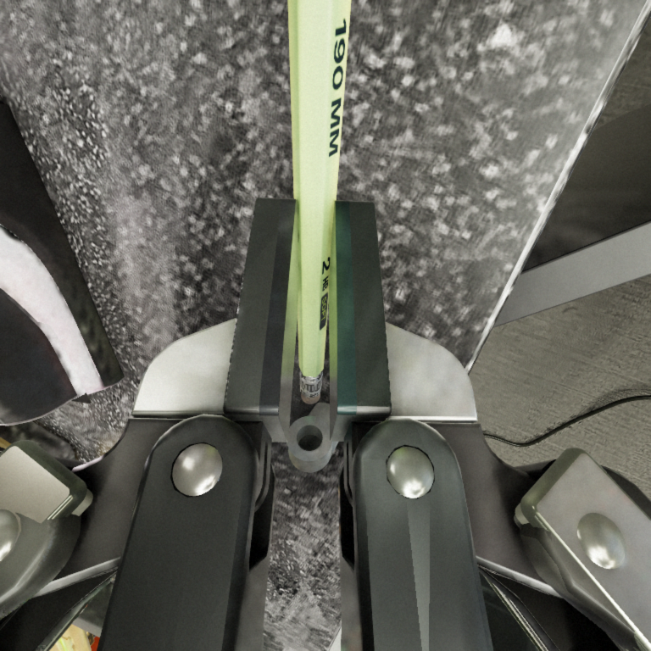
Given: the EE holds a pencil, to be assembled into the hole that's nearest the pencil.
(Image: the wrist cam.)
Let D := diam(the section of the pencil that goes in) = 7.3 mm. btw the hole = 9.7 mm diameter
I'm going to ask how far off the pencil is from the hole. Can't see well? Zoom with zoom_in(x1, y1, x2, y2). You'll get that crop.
zoom_in(230, 340, 380, 490)
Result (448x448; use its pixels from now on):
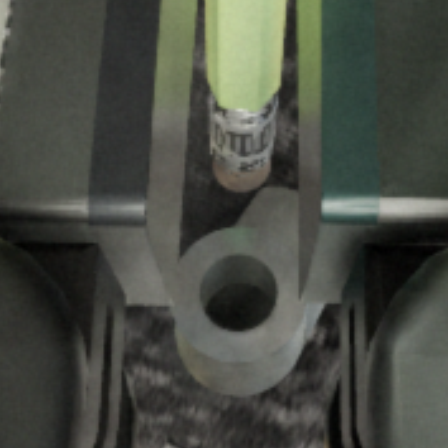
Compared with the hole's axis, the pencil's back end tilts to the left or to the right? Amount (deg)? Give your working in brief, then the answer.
Leading end at [241, 167]
30 mm back along its center line: [244, 23]
If it were straight, that would be at [237, 28]
The difference has a component of 7.2 px to the right
At about 10.47 px/mm, that's 7.2 / 10.47 = 0.7 mm
Its back end leans asin(0.7 / 30) = 1° that way, so its leading end points to the left
Answer: 1 degree right
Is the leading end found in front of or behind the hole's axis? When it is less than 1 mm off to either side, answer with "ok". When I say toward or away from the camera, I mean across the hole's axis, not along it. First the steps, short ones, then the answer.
Leading end at [241, 167], hole at [238, 292]
Gap along the axis ≈ 15.5 mm
Pushed straight in, it lands at [243, 219]
Its miss has a component of 71.8 px away from the viewer
Scale that way ≈ 7.6 px/mm
Offset = 71.8 / 7.6 = 9.4 mm
Answer: behind
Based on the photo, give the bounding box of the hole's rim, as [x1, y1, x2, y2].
[199, 254, 277, 331]
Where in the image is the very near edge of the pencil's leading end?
[242, 193]
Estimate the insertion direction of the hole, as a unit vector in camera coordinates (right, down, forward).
[-0.02, 0.60, 0.80]
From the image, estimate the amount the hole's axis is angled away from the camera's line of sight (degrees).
19
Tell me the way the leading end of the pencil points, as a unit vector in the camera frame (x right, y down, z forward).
[-0.04, 0.62, 0.78]
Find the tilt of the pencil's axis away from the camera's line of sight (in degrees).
27
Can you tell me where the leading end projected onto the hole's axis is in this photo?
[236, 244]
